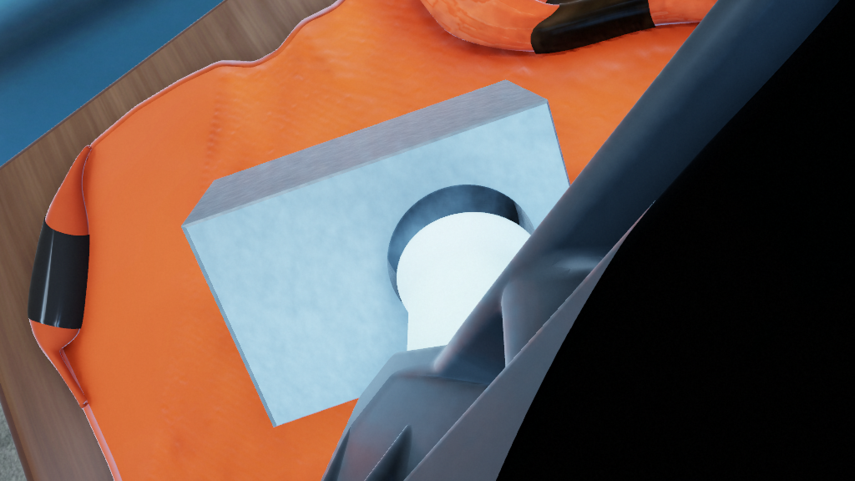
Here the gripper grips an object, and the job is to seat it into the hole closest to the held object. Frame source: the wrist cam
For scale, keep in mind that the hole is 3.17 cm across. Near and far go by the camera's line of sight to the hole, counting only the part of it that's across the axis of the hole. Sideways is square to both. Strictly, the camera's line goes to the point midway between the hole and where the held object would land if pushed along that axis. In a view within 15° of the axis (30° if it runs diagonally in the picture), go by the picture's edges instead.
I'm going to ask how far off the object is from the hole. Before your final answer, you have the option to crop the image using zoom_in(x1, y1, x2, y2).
zoom_in(330, 40, 650, 360)
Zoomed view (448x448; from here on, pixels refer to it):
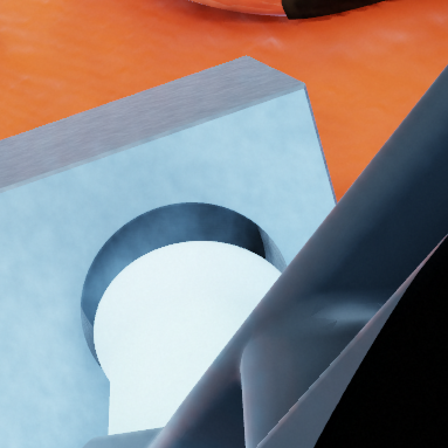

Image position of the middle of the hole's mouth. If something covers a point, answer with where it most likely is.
(187, 306)

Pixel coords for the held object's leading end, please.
(198, 328)

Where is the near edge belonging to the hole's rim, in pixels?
(143, 213)

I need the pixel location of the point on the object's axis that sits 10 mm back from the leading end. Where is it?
(201, 370)

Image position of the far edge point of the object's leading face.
(236, 404)

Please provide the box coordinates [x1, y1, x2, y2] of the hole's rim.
[80, 202, 292, 405]

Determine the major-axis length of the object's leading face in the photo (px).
208 px

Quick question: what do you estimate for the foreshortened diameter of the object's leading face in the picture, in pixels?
172 px

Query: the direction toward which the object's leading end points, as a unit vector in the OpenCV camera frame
[0.00, -0.52, 0.86]

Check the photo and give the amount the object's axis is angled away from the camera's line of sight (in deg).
34°

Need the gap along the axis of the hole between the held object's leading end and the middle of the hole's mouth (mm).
7.8 mm

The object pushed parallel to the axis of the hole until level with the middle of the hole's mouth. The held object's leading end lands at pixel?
(189, 310)

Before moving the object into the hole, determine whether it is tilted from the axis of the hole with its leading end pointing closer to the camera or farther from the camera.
closer

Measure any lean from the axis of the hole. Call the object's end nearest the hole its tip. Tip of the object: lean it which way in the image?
Left
